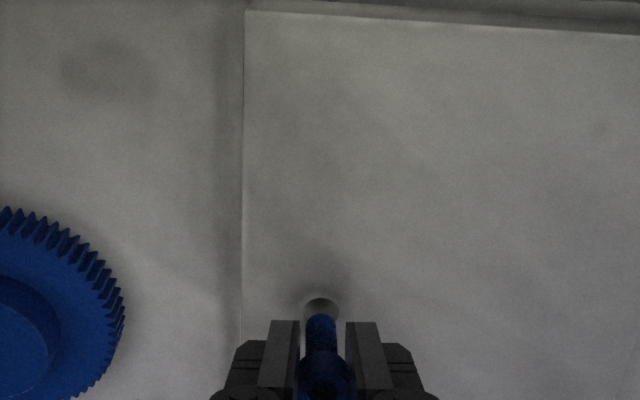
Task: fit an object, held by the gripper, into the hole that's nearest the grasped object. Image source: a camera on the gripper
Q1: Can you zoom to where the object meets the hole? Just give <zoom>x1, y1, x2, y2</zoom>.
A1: <zoom>250, 250, 400, 400</zoom>
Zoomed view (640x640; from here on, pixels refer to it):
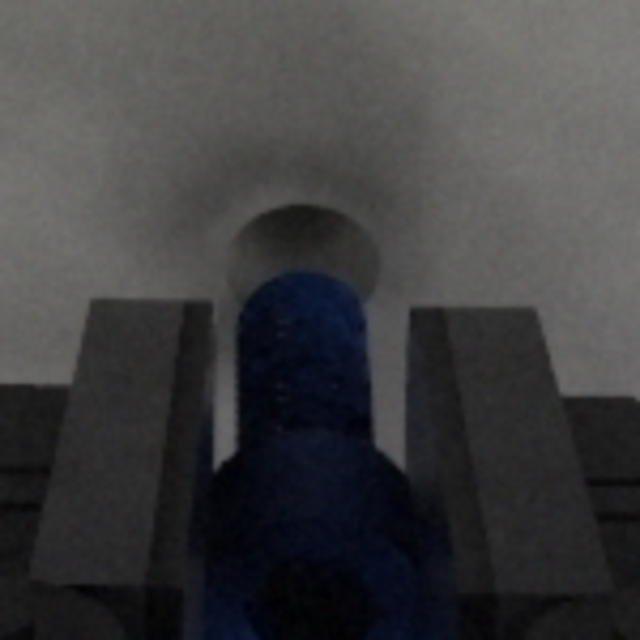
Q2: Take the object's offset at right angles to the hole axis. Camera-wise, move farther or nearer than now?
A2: Nearer
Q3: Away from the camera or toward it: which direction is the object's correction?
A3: Toward the camera.
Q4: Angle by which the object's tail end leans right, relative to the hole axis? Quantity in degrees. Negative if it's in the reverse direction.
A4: 1
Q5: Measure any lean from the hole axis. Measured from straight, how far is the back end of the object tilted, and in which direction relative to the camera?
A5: 5°, toward the camera
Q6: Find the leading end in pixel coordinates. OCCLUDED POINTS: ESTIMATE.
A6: x=301, y=324
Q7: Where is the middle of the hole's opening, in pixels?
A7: x=301, y=270
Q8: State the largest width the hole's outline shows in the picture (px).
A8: 151 px
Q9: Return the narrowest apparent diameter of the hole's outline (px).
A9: 120 px
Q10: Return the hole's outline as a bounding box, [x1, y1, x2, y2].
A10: [226, 208, 377, 329]
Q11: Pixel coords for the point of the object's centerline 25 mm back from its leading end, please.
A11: x=311, y=594
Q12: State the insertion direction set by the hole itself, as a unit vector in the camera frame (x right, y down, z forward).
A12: [-0.01, -0.47, 0.88]
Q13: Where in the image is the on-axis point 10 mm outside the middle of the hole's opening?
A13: x=303, y=379
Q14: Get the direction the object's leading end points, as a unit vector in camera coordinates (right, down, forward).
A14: [-0.02, -0.39, 0.92]
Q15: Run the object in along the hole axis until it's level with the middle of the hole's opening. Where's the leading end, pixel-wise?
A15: x=301, y=312
